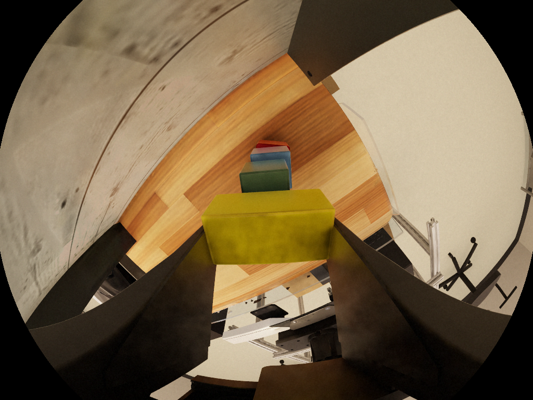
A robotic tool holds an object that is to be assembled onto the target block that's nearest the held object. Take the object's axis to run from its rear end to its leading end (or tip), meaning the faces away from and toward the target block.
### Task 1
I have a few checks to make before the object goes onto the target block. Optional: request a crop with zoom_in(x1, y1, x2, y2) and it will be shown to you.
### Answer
zoom_in(190, 140, 350, 300)
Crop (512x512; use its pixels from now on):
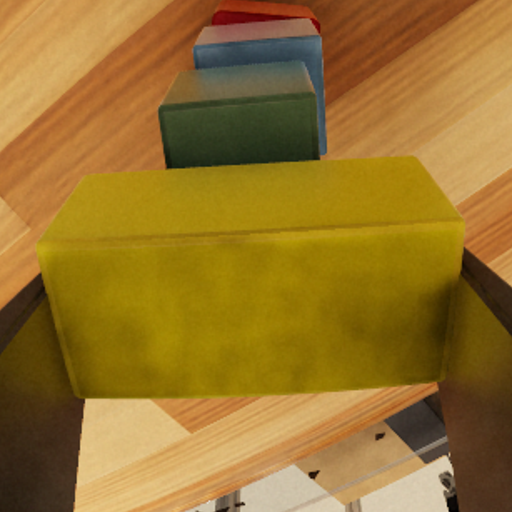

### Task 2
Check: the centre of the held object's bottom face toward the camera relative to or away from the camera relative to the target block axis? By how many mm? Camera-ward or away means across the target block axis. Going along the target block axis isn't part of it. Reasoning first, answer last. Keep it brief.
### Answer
Leading end at (253, 236), target block at (243, 174)
Gap along the axis ≈ 6.9 mm
Pushed straight on, it lands at (253, 219)
Its miss has a component of 44.7 px away from the camera
Scale that way ≈ 4.76 px/mm
Offset = 44.7 / 4.76 = 9.4 mm
=> away, 9.4 mm

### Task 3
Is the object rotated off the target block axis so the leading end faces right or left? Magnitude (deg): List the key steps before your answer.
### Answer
Leading end at (253, 236)
20 mm back along its center line: (253, 293)
If it were straight, that would be at (253, 298)
The difference has a component of 0.5 px right
At about 6.49 px/mm, that's 0.5 / 6.49 = 0.1 mm
Its rear end leans asin(0.1 / 20) = 0° that way
=> 0°

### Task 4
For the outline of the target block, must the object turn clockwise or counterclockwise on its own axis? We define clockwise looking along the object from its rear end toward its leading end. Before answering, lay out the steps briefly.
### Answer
Across its leading end, its midline runs from (95, 243) to (414, 226)
Matched to the target block, that would run from (96, 248) to (414, 221)
So it's rolled about 2° clockwise
=> counterclockwise

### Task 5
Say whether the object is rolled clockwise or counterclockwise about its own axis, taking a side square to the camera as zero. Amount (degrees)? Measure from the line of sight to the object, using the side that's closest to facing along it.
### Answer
counterclockwise, 3°

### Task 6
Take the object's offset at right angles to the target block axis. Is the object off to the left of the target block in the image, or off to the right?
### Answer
It's off to the right.

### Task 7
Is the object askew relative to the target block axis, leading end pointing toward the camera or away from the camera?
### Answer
away

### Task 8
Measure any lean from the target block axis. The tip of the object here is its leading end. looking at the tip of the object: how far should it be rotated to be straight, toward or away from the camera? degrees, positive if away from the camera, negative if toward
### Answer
-3°
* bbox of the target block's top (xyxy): [156, 93, 323, 246]
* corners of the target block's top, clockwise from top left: (156, 108), (315, 93), (323, 235), (178, 246)
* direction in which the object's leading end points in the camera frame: [0.01, -0.38, 0.93]
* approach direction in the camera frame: [0.02, -0.42, 0.91]
